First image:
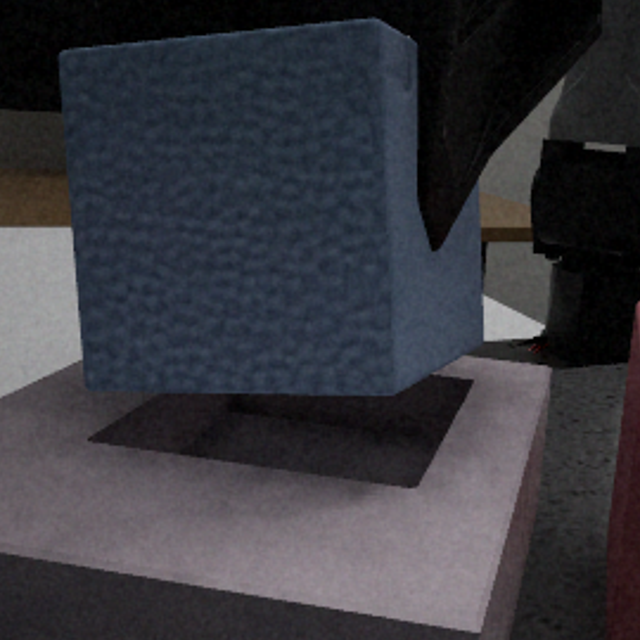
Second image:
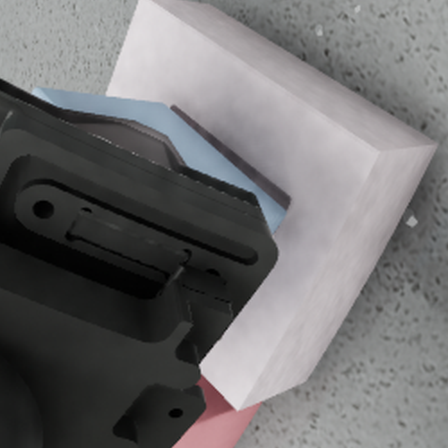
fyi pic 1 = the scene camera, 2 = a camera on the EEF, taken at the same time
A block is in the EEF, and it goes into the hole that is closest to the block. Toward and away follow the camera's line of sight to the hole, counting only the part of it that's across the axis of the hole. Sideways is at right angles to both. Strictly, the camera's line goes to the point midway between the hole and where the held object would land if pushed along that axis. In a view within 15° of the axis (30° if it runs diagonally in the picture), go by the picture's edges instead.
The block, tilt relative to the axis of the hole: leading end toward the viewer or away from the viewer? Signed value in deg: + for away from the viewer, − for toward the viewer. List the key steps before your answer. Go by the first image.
If it were straight, the block would be seen about 72° from end-on
It's seen about 82° from end-on
Its tail end leans 82 - 72 = 10° away from the viewer, so its leading end points toward the viewer
So: -10
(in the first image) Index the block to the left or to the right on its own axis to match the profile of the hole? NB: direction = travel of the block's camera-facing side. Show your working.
Across its leading end, its midline runs from (178, 365) to (448, 367)
Matched to the hole, that would run from (170, 367) to (452, 365)
So it's rolled about 5° to the left
So: right
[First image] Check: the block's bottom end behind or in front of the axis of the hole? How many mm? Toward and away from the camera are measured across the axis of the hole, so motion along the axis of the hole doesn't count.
0.0 mm
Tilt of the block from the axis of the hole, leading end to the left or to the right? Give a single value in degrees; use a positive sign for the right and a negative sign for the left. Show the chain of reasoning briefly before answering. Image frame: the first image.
Leading end at (307, 366)
50 mm back along its center line: (292, 95)
If it were straight, that would be at (316, 93)
The difference has a component of 24.5 px to the left
At about 5.7 px/mm, that's 24.5 / 5.7 = 4.3 mm
Its tail end leans asin(4.3 / 50) = 5° that way, so its leading end points to the right
So: 5
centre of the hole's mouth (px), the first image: (306, 406)
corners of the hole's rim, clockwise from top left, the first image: (83, 440), (230, 349), (475, 379), (416, 489)
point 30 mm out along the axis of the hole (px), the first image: (311, 251)
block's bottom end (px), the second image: (177, 224)
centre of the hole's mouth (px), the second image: (195, 221)
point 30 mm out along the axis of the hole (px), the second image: (121, 231)
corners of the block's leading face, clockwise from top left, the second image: (163, 101), (290, 212), (191, 347), (85, 230)
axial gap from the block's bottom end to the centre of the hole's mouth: 7.9 mm
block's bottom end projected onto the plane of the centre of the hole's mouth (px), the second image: (195, 221)
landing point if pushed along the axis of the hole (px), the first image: (306, 406)
